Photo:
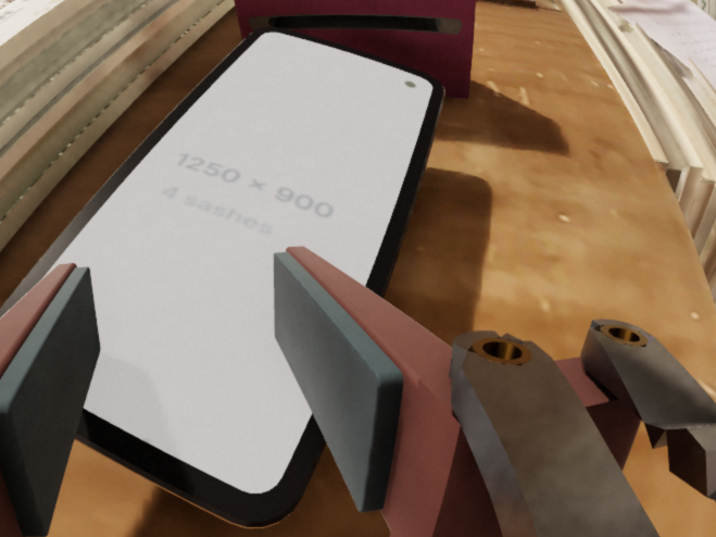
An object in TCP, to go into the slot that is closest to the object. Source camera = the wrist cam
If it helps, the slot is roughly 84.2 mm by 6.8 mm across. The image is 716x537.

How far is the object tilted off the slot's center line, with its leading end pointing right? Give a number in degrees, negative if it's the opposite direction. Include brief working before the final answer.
Leading end at (352, 53)
50 mm back along its center line: (316, 108)
If it were straight, that would be at (347, 112)
The difference has a component of 31.8 px left
At about 2.88 px/mm, that's 31.8 / 2.88 = 11.0 mm
Its tail end leans asin(11.0 / 50) = 13° that way, so its leading end points right
So: 13
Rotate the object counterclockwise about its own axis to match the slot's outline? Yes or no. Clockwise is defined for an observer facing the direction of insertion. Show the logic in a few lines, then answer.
Across its leading end, its midline runs from (274, 31) to (431, 80)
Matched to the slot, that would run from (275, 46) to (434, 64)
So it's rolled about 13° clockwise
So: Yes
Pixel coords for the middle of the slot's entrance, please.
(354, 21)
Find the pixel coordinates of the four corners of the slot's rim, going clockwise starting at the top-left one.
(267, 17), (441, 19), (441, 31), (269, 29)
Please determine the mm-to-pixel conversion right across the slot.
2.1
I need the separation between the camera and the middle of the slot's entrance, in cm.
26.1 cm
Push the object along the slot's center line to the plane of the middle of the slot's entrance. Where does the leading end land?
(353, 21)
